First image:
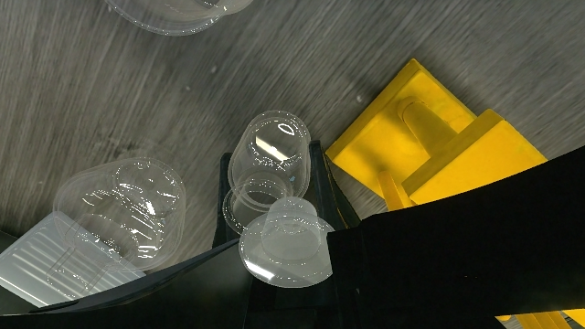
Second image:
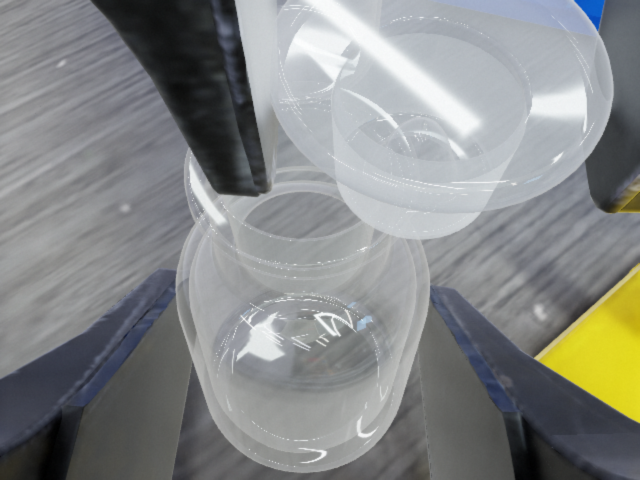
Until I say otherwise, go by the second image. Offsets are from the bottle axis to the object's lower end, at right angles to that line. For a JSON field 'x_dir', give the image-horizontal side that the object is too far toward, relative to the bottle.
right
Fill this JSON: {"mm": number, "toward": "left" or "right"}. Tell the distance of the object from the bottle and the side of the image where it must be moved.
{"mm": 15, "toward": "left"}
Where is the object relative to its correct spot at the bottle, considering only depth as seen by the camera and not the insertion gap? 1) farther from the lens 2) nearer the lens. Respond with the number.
2
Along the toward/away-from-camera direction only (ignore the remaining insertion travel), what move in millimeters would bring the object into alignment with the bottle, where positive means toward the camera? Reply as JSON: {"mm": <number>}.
{"mm": -1}
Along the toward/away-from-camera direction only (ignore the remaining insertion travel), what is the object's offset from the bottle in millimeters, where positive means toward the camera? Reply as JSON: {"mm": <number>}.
{"mm": 1}
